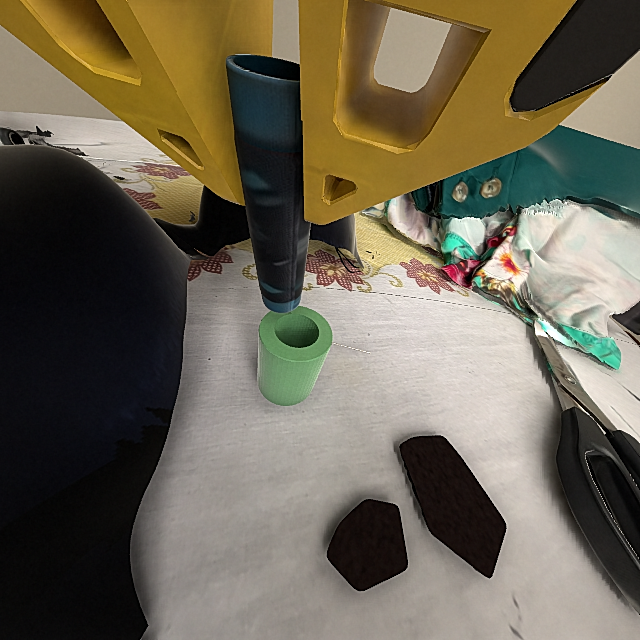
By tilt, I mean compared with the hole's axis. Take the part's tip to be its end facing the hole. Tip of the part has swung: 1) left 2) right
2
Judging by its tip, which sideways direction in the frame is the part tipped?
Right
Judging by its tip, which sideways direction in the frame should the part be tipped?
Left
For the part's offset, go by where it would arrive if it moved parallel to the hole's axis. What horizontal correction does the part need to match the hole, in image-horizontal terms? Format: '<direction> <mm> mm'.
right 8 mm
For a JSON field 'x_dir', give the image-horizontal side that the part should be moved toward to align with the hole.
right
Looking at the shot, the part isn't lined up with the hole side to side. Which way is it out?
Left
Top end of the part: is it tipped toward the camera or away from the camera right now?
toward
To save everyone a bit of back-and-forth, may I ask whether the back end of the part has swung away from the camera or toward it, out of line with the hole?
Toward
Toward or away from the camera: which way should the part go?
Toward the camera
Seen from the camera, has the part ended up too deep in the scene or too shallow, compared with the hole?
Too deep
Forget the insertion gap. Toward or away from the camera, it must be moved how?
Toward the camera
